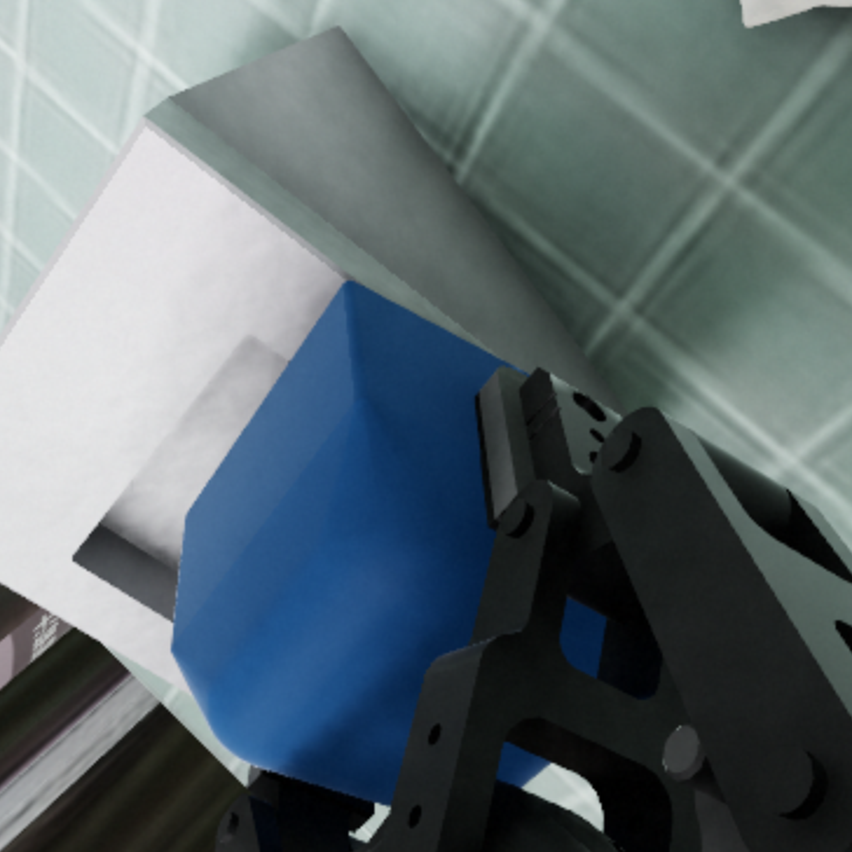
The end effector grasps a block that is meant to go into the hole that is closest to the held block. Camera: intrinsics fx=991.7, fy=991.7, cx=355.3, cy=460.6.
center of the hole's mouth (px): (285, 540)
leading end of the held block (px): (398, 472)
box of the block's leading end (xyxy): [182, 277, 623, 619]
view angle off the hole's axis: 33 degrees
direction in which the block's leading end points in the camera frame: [-0.06, -0.63, 0.78]
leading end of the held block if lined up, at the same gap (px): (281, 564)
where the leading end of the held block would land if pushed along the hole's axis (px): (397, 451)
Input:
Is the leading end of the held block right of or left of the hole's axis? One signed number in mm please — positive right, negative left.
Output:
22.3
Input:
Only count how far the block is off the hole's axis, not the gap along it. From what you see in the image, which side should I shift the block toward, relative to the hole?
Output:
The left
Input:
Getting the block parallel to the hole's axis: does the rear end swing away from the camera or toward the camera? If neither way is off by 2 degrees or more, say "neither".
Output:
toward
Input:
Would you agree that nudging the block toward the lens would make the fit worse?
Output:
Yes
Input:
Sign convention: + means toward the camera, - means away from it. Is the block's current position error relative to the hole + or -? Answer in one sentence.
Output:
The error is +.
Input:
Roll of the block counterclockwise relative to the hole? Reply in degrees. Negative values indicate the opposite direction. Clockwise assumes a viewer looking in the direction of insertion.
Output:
6
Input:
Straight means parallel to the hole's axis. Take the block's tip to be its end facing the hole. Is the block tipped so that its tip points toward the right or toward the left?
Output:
Its tip points toward the left.
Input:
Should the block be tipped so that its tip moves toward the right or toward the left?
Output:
Its tip should move toward the right.
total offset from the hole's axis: 32.8 mm
